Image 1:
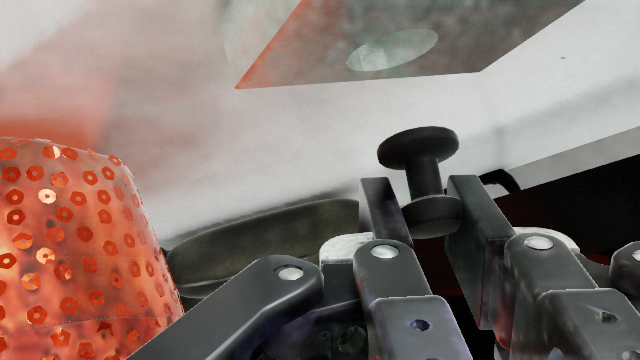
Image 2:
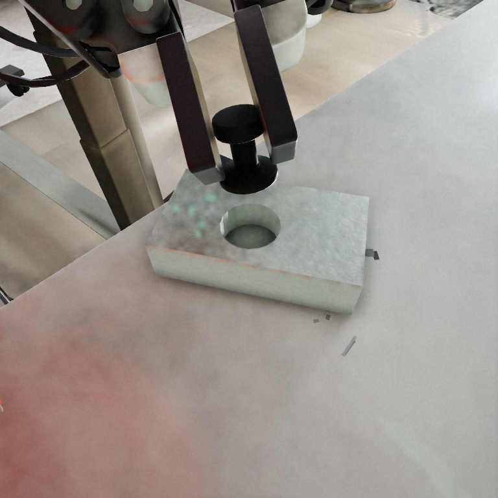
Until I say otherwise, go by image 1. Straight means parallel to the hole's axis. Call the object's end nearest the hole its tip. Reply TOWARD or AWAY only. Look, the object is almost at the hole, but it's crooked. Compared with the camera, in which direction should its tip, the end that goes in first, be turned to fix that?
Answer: TOWARD

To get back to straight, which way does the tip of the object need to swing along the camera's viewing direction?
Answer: Toward the camera

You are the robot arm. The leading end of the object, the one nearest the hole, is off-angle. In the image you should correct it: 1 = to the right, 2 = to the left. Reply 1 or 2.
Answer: 2

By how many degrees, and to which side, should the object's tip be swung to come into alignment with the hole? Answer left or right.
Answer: 4 degrees, left

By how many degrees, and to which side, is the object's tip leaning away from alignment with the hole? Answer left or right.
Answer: 4 degrees, right
